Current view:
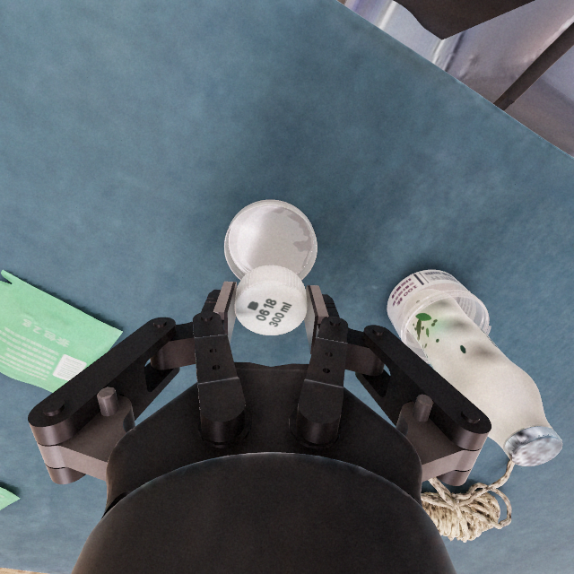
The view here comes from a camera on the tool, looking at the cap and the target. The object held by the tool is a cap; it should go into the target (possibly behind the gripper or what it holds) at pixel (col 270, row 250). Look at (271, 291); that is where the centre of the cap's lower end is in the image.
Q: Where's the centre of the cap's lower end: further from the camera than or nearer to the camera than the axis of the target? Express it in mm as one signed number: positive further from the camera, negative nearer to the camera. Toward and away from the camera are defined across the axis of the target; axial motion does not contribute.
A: 15.4
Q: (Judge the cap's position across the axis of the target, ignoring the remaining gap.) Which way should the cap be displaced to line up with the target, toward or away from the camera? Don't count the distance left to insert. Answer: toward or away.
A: toward
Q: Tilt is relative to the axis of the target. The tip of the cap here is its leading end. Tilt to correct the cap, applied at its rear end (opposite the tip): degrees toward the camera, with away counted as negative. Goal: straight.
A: 9.2°
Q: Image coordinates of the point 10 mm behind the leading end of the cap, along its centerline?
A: (271, 302)
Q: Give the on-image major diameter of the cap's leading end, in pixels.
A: 66
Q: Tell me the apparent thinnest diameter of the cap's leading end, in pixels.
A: 51
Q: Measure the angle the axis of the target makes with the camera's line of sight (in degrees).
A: 22.4
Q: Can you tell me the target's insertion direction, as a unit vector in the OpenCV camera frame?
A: [-0.04, -0.48, 0.87]
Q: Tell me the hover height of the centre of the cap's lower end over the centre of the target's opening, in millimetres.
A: 26.7
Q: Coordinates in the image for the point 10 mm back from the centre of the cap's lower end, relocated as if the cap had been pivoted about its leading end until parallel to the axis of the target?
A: (271, 300)
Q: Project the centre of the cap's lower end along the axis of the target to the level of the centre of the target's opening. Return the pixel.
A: (271, 271)
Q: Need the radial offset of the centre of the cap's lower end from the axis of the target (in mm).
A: 15.4
